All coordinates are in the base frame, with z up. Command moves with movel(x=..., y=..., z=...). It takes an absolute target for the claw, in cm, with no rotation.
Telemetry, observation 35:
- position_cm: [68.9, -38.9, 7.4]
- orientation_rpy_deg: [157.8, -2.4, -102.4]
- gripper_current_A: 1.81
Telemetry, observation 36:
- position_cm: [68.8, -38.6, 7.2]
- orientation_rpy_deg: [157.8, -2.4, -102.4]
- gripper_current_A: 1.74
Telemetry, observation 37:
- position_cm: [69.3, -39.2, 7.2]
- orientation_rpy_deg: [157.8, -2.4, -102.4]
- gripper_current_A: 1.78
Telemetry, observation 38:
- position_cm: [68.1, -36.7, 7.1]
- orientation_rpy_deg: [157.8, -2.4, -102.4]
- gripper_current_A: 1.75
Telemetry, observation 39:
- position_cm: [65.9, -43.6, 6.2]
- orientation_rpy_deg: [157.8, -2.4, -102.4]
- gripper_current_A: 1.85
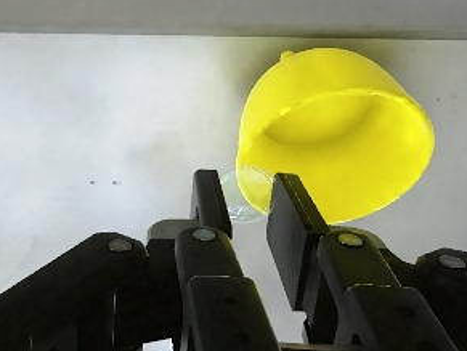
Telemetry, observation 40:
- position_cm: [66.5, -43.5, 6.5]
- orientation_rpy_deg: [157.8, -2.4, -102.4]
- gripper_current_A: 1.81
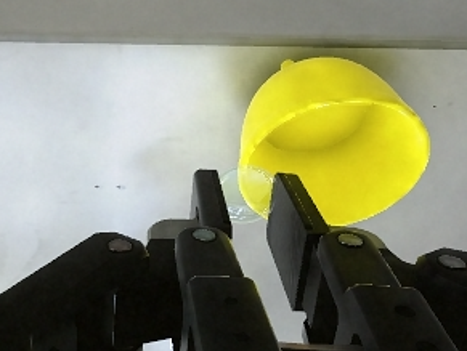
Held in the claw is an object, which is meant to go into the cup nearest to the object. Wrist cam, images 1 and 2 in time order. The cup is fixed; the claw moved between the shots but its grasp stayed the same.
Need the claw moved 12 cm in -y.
movel(x=66.5, y=-55.5, z=6.5)
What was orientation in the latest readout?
[157.8, -2.4, -102.4]
